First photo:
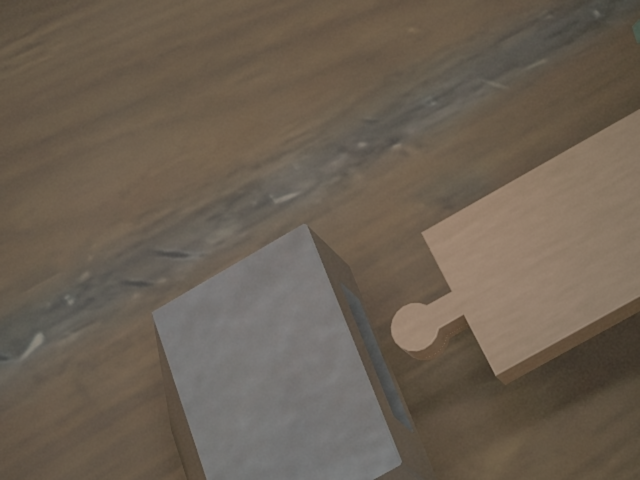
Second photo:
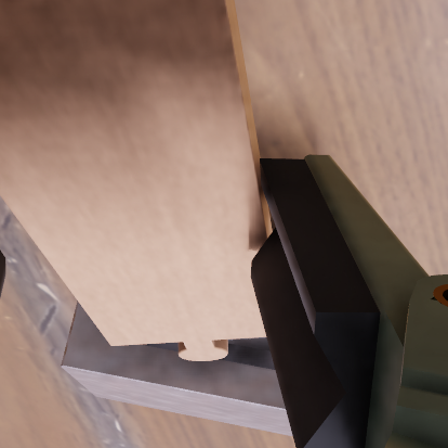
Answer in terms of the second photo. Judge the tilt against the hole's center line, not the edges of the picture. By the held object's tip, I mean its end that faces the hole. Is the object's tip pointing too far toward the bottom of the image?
Yes

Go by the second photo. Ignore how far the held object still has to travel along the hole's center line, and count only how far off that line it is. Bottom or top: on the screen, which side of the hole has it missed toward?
bottom

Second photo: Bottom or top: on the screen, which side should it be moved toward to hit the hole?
top

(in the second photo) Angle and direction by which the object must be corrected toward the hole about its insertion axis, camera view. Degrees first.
13.4° clockwise

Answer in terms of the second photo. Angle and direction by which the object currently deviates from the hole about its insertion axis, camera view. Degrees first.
13.4° counterclockwise

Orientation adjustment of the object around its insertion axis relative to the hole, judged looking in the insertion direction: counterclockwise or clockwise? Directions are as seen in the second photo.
clockwise

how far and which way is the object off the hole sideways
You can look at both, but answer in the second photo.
1.3 mm right

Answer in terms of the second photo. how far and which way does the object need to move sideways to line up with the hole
1.3 mm left
